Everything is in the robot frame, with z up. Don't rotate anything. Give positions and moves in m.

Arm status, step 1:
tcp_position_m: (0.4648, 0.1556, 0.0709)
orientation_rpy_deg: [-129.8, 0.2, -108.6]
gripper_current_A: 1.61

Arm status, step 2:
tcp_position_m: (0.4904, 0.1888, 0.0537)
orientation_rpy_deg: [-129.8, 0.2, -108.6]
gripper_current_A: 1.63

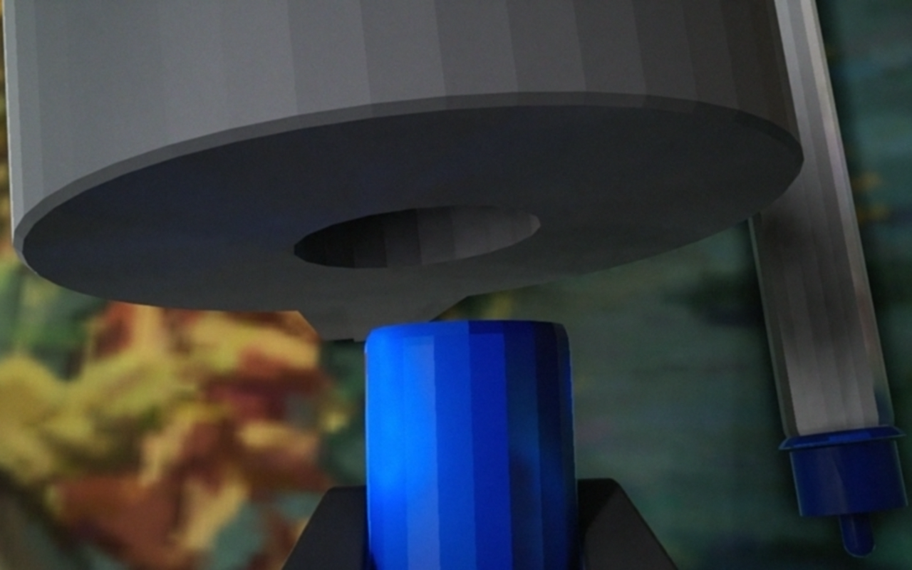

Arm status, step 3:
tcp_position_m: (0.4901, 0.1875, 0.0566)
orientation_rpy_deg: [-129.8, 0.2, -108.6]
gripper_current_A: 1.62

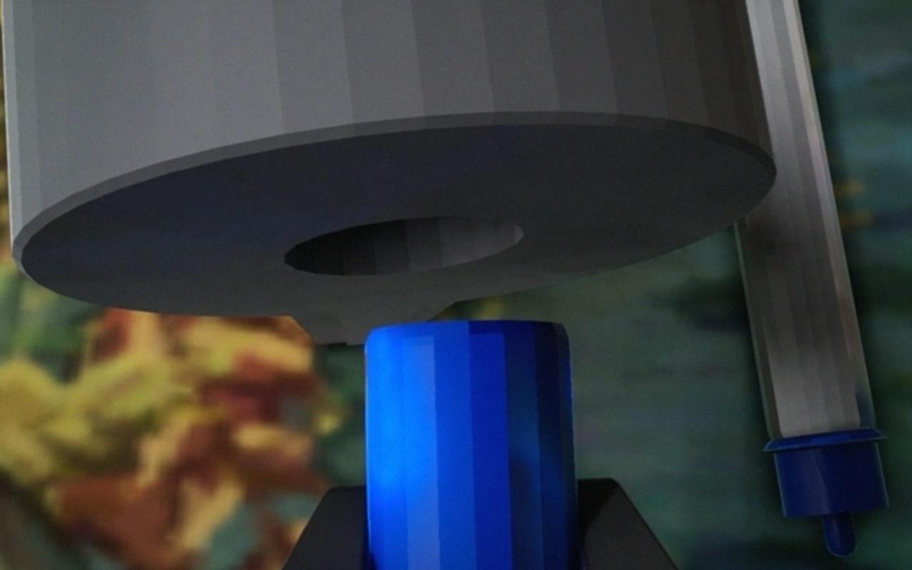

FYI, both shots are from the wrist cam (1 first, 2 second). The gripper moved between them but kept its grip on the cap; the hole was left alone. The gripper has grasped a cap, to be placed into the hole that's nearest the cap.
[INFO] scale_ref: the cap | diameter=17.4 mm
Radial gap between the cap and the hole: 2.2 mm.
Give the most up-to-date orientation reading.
[-129.8, 0.2, -108.6]

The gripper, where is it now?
(0.4901, 0.1875, 0.0566)
